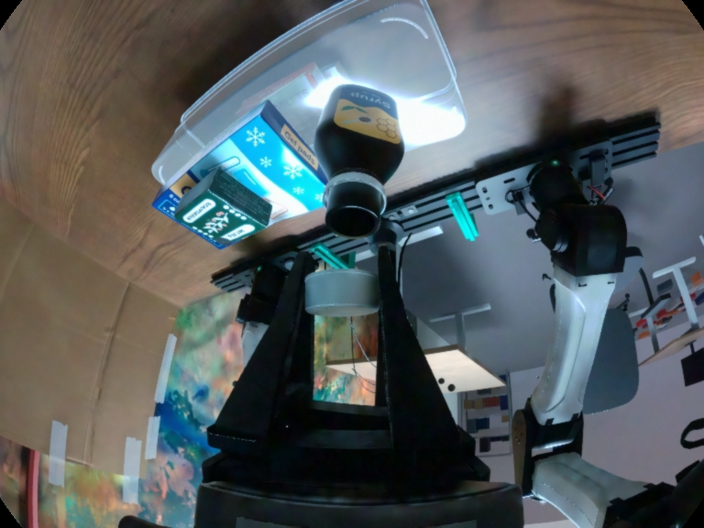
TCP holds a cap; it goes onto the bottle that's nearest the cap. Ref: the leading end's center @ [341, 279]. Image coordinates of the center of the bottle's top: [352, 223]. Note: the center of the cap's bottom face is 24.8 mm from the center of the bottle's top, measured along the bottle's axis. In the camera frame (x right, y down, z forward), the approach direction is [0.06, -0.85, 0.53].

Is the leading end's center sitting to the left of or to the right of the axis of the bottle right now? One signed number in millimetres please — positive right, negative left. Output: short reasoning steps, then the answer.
Leading end at [341, 279], bottle at [352, 223]
Gap along the axis ≈ 24.8 mm
Pushed straight on, it lands at [346, 232]
Its miss has a component of 5.4 px left
Scale that way ≈ 2.21 px/mm
Offset = 5.4 / 2.21 = 2.4 mm
Answer: -2.4
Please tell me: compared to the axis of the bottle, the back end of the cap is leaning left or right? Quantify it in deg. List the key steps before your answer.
Leading end at [341, 279]
10 mm back along its center line: [342, 302]
If it were straight, that would be at [339, 301]
The difference has a component of 2.5 px right
At about 2.48 px/mm, that's 2.5 / 2.48 = 1.0 mm
Its back end leans asin(1.0 / 10) = 6° that way, so its leading end points left
Answer: 6° right
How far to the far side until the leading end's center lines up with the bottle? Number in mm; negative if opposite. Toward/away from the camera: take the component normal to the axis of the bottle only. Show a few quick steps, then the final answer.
Leading end at [341, 279], bottle at [352, 223]
Gap along the axis ≈ 24.8 mm
Pushed straight on, it lands at [346, 232]
Its miss has a component of 9.5 px to the far side
Scale that way ≈ 1.38 px/mm
Offset = 9.5 / 1.38 = 6.9 mm
Answer: -6.9
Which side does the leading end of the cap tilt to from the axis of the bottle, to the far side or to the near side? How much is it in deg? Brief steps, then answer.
If it were straight, the cap would be seen about 61° from end-on
It's seen about 75° from end-on
Its back end leans 75 - 61 = 14° to the far side, so its leading end points to the near side
Answer: 14° to the near side
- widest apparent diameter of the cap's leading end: 73 px
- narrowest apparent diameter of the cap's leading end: 19 px
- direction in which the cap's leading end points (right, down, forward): [-0.02, -0.95, 0.31]
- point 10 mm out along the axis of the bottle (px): [351, 241]
